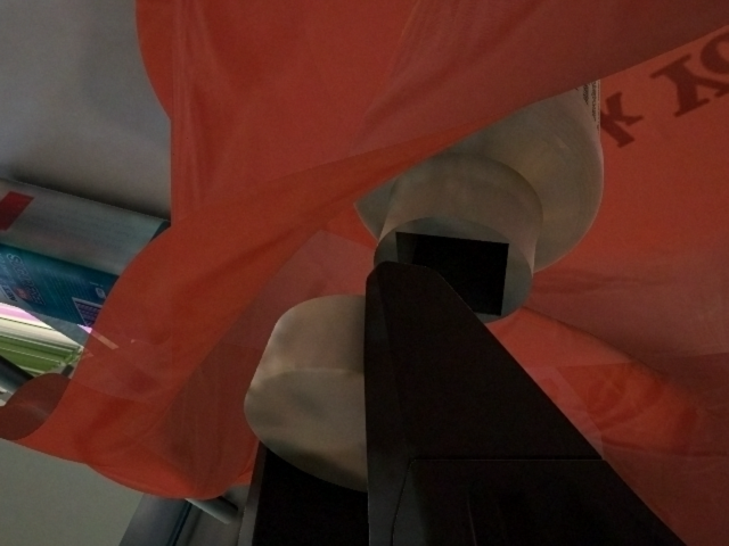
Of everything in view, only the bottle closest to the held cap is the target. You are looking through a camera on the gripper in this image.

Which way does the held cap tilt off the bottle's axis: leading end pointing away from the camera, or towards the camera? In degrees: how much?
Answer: 1 degree away
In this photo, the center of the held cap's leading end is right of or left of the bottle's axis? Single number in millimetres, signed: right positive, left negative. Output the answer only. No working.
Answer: -8.8
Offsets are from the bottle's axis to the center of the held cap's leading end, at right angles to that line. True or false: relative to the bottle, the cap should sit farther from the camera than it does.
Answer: False
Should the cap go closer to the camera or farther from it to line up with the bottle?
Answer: Closer
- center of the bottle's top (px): (450, 276)
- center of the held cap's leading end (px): (378, 369)
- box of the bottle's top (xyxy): [373, 216, 532, 325]
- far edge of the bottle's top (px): (436, 322)
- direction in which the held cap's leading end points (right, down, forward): [0.23, -0.72, 0.66]
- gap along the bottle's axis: 23.4 mm
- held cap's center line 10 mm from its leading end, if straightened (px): (364, 418)
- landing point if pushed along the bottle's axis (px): (405, 272)
